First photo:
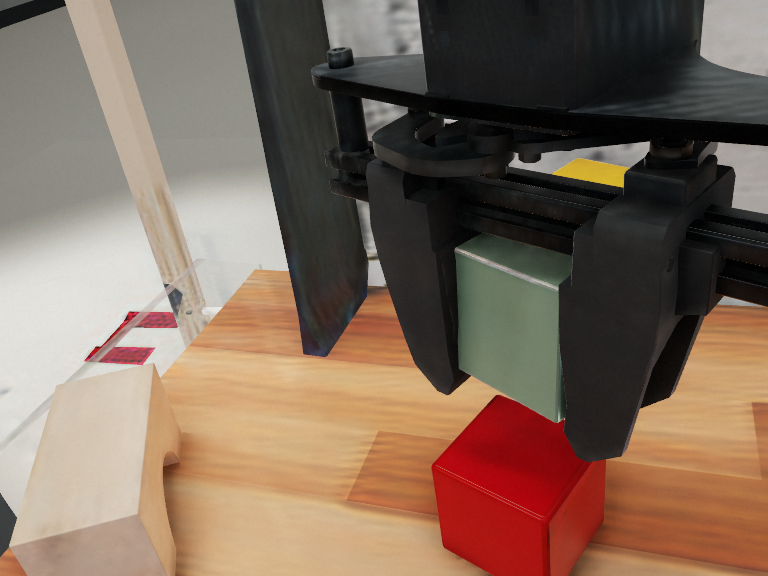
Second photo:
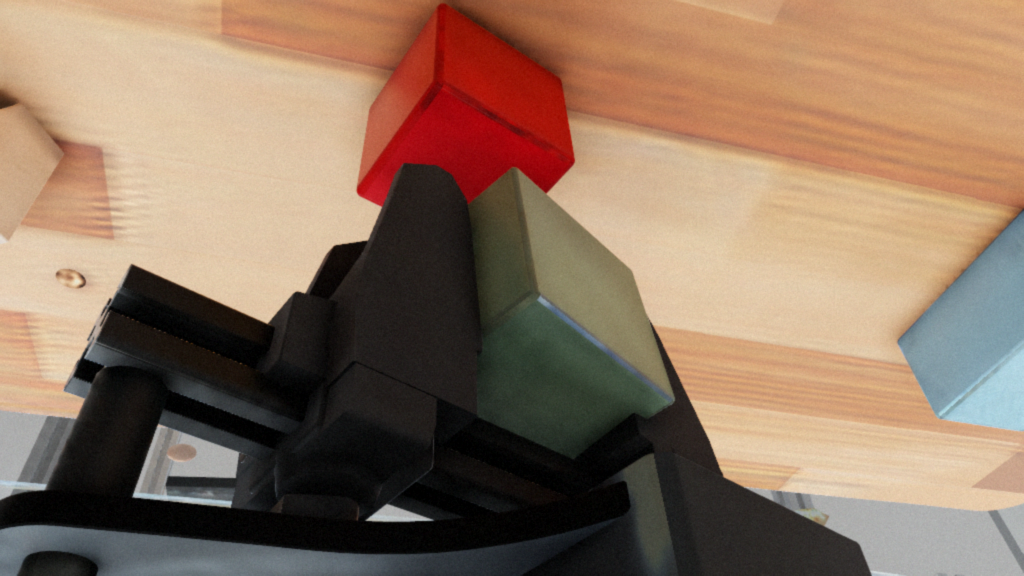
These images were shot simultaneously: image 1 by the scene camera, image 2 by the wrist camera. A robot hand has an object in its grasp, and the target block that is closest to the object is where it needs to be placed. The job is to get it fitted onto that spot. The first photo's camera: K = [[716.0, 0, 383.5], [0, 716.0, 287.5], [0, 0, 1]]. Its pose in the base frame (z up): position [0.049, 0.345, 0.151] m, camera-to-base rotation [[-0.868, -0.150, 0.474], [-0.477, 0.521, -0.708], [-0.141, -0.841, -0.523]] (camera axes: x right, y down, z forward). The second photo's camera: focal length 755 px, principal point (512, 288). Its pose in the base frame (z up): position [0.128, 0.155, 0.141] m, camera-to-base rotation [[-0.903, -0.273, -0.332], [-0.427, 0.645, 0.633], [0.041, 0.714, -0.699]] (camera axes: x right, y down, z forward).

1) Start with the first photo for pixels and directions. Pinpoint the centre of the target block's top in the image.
(518, 449)
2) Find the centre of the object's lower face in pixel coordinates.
(547, 364)
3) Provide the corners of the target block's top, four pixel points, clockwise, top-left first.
(496, 391), (608, 433), (546, 521), (427, 464)
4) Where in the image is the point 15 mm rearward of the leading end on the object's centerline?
(548, 301)
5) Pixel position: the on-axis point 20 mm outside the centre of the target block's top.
(514, 382)
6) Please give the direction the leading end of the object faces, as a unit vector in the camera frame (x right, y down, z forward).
[0.09, 0.89, 0.45]
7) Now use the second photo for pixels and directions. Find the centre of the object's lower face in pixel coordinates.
(508, 273)
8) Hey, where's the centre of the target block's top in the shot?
(464, 180)
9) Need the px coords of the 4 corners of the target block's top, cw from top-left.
(436, 78), (579, 163), (486, 261), (352, 196)
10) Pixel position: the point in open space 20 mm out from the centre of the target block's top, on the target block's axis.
(464, 255)
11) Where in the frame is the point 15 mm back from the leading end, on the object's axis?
(516, 338)
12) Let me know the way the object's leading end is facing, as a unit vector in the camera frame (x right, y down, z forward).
[-0.09, -0.65, 0.76]
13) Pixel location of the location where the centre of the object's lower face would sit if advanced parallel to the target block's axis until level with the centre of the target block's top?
(503, 180)
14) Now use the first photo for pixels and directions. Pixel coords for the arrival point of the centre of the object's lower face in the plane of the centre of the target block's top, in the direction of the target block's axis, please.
(549, 448)
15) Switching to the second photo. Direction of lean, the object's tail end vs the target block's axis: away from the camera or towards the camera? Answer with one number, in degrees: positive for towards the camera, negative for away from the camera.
5
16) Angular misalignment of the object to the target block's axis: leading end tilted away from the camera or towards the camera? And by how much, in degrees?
5 degrees away
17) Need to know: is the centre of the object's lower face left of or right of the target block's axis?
Right
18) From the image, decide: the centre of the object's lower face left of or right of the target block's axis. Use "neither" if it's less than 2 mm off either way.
Right
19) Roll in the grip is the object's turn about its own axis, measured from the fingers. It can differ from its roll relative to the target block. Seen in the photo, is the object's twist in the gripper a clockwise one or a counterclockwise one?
It's a clockwise twist.
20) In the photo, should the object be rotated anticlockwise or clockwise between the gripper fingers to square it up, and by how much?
It should be rotated 8° anticlockwise between the fingers.
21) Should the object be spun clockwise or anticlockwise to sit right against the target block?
anticlockwise
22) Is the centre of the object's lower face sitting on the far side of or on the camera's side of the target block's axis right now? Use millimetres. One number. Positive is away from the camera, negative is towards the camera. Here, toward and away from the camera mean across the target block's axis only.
0
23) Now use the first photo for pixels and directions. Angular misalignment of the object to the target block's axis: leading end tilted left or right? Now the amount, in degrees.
2 degrees left
